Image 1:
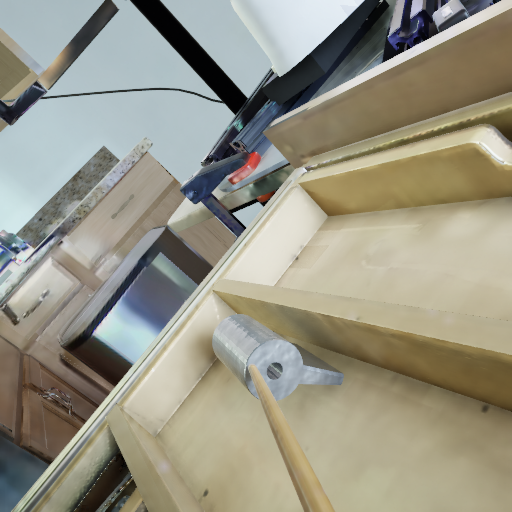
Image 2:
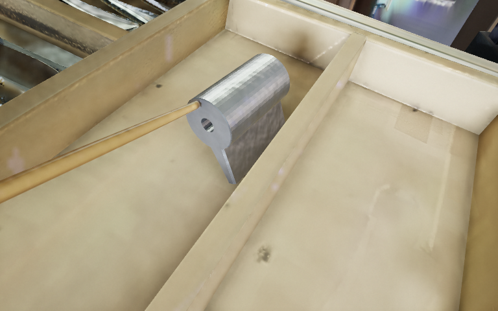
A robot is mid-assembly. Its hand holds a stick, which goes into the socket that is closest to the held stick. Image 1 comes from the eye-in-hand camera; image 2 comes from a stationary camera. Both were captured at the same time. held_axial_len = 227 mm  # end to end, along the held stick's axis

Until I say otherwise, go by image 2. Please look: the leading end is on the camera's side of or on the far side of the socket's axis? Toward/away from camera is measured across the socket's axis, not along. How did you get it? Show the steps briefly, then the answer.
Image 2: leading end at x=197, y=104, socket at x=207, y=125
Image 1: leading end at x=252, y=367, socket at x=274, y=371
Let g be the gap along the axis, d the offset away from image 2's camera, and s the offset downward in image 2
s ≈ -9.3 mm
In image 2 it looks -2.2 mm out along the axis: 0.83 g + 0.55 d + 0.02 s = -2.2
In image 1 it looks 4.6 mm across the axis (down is positive): 0.59 d - 0.81 s = 4.6
Solving: g = 0.9 mm, d = -5.0 mm
Answer: Camera's side
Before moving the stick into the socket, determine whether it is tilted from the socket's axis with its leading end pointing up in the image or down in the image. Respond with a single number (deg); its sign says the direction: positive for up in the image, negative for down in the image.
-10
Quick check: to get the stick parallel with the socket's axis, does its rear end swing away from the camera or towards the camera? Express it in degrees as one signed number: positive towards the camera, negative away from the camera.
3
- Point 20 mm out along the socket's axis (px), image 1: x=296, y=388
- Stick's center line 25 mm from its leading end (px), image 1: x=265, y=397
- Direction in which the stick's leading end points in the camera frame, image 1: [-0.20, -0.19, 0.96]
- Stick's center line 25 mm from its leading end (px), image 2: x=144, y=127
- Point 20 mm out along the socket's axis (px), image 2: x=174, y=151
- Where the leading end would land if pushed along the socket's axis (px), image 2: x=199, y=103
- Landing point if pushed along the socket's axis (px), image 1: x=251, y=366
